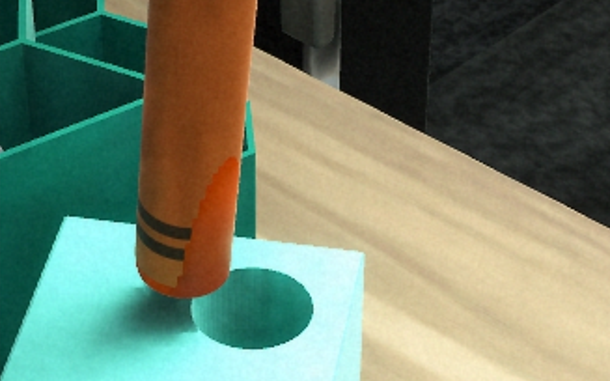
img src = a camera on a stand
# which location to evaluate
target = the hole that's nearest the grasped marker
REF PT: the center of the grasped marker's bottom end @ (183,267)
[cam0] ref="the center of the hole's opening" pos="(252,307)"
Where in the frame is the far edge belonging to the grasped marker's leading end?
(182,234)

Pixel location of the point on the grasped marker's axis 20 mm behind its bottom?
(190,172)

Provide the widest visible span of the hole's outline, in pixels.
122

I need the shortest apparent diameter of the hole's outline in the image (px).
82

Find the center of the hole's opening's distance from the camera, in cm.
33.2 cm

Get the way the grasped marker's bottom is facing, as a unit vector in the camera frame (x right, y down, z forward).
[-0.20, 0.68, 0.71]

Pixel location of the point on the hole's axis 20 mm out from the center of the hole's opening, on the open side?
(251,210)

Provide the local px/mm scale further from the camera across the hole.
4.3

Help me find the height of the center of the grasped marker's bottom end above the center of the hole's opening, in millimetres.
8

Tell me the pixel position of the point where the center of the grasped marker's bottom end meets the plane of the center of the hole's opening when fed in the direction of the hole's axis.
(184,303)

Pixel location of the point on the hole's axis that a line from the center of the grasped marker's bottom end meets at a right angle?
(252,272)

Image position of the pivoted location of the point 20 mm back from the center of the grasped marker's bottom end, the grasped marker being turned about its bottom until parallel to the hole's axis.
(178,166)

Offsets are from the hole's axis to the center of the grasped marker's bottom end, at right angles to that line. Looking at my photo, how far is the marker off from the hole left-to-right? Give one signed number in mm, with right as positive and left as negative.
-11 mm

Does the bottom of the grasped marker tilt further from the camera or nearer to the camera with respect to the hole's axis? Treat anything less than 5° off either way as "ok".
ok

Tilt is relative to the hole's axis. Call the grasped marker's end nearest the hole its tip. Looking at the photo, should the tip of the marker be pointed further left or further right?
It should be pointed further right.
